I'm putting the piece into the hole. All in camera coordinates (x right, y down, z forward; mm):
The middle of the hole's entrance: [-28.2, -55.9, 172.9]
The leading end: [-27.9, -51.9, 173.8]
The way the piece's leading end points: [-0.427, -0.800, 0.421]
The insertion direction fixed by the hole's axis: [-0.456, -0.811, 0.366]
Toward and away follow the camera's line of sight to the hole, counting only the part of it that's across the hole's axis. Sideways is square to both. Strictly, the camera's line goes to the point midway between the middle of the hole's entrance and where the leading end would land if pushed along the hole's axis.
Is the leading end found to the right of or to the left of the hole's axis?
Left

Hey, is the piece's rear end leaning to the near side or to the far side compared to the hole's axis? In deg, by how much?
3.4° to the near side

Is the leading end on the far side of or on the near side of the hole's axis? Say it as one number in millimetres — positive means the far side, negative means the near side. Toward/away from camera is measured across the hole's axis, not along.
2.2

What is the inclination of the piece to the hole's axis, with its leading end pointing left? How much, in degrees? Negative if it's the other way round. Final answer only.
-1.1
